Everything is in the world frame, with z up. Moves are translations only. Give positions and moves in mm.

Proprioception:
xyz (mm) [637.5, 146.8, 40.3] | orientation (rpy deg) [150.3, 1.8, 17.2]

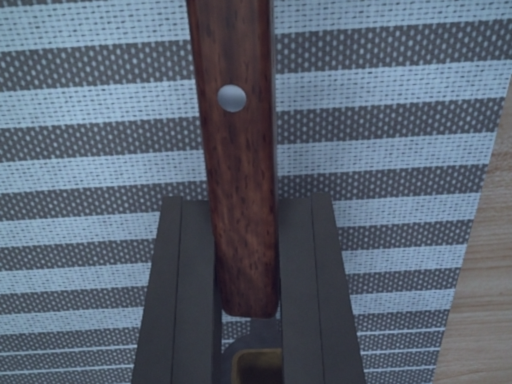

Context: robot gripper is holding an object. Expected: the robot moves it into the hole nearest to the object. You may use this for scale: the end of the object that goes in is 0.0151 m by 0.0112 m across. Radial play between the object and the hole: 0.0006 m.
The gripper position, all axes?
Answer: [637.5, 146.8, 40.3]
